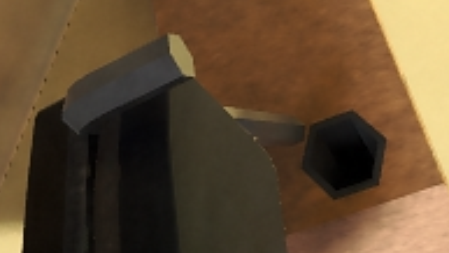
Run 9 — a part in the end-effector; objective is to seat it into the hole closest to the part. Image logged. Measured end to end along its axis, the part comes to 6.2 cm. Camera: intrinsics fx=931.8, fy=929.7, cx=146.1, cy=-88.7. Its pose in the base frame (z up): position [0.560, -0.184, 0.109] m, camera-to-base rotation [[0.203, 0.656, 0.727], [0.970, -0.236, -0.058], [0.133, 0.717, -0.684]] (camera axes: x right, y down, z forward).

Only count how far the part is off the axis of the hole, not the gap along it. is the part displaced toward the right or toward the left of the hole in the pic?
toward the left
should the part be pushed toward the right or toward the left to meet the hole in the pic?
toward the right
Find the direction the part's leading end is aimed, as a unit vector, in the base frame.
[0.87, 0.34, -0.36]
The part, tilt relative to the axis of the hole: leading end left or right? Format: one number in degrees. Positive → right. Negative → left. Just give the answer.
6
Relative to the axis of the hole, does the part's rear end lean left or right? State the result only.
left
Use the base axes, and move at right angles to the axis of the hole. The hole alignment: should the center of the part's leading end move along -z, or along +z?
+z
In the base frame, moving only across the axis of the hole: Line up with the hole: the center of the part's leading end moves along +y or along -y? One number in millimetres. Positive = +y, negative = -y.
5.8
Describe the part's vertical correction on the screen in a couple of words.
Move it down
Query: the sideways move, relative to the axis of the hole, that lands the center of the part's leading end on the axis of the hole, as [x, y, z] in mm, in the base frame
[-1.2, 5.8, 4.9]
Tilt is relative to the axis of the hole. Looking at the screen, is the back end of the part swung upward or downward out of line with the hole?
downward
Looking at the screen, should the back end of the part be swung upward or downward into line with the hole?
upward
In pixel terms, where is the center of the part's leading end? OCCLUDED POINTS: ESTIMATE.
[292, 131]
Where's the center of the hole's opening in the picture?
[343, 153]
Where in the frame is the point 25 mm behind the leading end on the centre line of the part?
[224, 125]
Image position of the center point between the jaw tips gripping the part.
[155, 130]
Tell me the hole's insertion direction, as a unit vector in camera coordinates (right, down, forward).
[0.40, 0.59, 0.70]
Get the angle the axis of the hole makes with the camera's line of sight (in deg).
27
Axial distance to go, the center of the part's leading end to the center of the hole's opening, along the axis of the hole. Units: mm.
1.6 mm
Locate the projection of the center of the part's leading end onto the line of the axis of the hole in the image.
[340, 149]
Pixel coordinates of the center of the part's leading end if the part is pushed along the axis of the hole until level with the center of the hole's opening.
[295, 136]
